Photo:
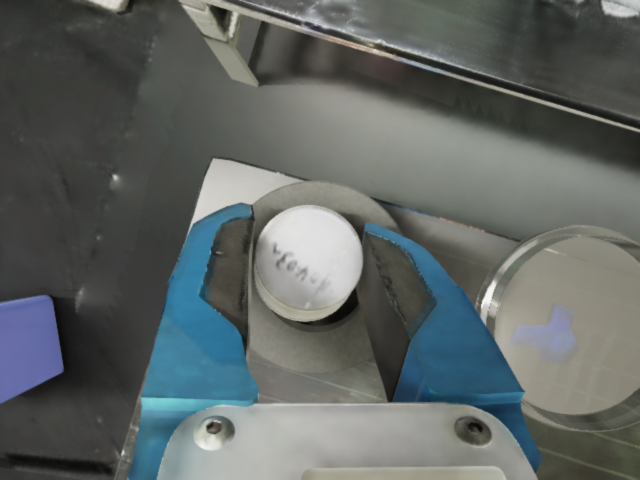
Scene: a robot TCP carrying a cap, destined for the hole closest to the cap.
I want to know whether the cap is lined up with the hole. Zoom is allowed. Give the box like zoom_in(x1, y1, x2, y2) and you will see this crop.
zoom_in(180, 170, 390, 380)
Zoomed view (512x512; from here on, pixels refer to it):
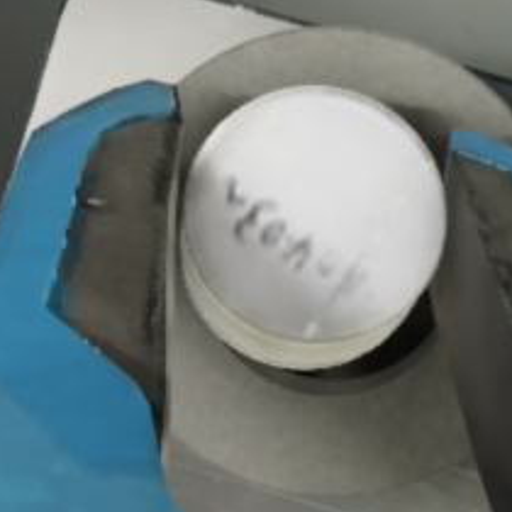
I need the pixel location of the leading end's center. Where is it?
[304, 244]
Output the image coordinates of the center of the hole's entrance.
[329, 263]
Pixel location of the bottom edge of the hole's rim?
[329, 396]
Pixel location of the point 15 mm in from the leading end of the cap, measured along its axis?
[311, 223]
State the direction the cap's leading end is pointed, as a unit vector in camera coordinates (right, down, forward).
[-0.10, 0.28, 0.96]
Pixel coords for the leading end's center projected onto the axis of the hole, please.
[326, 268]
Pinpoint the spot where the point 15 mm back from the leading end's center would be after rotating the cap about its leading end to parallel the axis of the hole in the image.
[297, 252]
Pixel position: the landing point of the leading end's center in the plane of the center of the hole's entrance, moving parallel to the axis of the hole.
[308, 240]
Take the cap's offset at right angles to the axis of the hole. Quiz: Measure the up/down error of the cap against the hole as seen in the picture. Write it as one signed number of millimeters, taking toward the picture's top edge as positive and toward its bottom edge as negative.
+4 mm
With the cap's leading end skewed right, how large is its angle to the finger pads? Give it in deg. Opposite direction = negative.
0
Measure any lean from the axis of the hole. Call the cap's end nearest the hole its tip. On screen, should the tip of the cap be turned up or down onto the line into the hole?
up
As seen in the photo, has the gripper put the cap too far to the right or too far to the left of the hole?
It has put it too far to the left.
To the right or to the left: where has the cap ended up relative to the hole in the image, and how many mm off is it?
To the left, 4 mm
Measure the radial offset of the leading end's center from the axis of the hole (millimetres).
5
